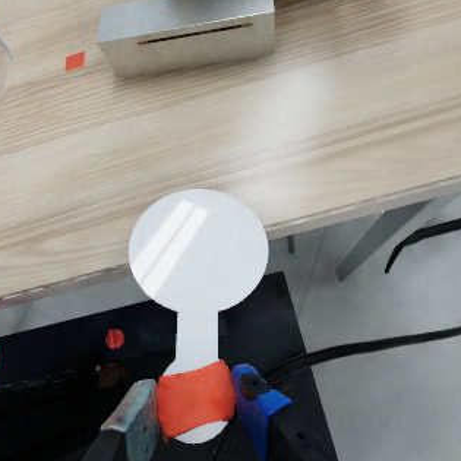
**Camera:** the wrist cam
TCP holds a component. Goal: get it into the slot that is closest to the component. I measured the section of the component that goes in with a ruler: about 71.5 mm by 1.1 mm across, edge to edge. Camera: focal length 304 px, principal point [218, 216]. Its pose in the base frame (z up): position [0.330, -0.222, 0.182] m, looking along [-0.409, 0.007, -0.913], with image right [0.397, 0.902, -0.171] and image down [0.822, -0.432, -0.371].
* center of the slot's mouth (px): [193, 34]
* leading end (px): [200, 189]
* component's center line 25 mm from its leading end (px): [199, 226]
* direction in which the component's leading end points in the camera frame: [-0.01, -0.84, 0.54]
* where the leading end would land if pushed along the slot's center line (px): [203, 32]
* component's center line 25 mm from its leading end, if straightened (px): [199, 229]

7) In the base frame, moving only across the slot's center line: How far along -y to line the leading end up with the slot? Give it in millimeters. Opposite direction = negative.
7.3

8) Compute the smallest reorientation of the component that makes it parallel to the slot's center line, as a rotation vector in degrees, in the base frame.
[4, 9, -2]

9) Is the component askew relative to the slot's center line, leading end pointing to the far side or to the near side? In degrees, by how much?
11 degrees to the far side

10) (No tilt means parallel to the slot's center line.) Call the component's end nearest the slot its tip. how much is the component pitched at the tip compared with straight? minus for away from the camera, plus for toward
-11°

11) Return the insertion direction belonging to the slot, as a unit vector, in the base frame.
[-0.92, 0.40, 0.00]

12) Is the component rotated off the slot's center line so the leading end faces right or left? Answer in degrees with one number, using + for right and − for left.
0

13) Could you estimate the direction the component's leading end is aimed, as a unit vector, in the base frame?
[-0.92, 0.35, -0.18]

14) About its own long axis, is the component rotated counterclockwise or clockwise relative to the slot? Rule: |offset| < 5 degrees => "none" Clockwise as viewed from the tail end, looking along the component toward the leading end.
clockwise

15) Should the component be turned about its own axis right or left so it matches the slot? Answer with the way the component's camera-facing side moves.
left

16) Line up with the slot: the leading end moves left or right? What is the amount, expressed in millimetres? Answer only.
7.6 mm left

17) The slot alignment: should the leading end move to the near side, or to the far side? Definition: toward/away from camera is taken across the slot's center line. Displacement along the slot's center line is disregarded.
far side

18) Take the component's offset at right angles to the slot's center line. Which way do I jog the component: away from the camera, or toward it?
away
